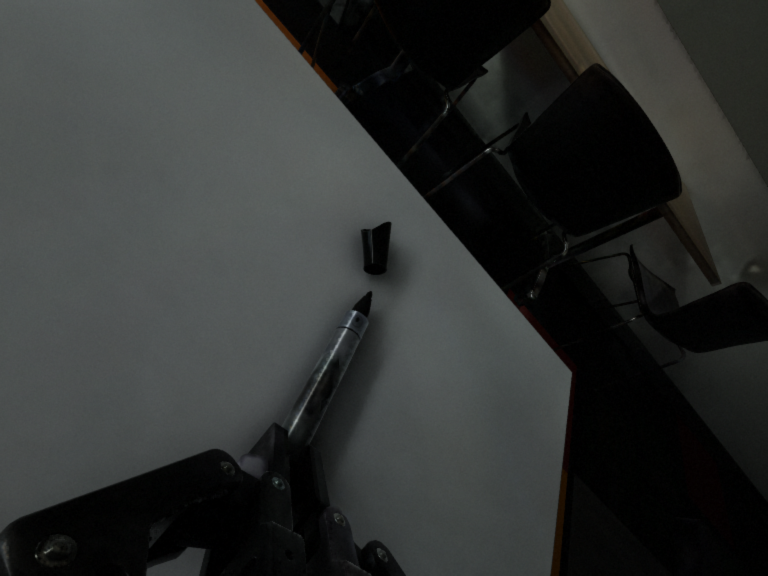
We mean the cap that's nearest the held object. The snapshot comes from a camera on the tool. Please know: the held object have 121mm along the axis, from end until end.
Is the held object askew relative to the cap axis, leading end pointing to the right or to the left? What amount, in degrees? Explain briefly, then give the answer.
Leading end at (371, 291)
50 mm back along its center line: (337, 354)
If it were straight, that would be at (366, 368)
The difference has a component of 28.5 px to the left
At about 1.78 px/mm, that's 28.5 / 1.78 = 16.0 mm
Its tail end leans asin(16.0 / 50) = 19° that way, so its leading end points to the right
=> right, 19°
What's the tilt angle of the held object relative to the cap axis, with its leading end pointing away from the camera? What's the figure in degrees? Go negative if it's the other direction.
14
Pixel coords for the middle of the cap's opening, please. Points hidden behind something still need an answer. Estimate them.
(375, 269)
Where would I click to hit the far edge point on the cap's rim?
(374, 274)
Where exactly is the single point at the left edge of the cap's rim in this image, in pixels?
(364, 268)
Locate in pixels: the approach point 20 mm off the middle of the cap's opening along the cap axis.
(373, 296)
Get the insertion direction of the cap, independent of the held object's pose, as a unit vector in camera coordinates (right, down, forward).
[0.04, -0.89, 0.46]
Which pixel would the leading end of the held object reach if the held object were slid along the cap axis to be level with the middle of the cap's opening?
(372, 269)
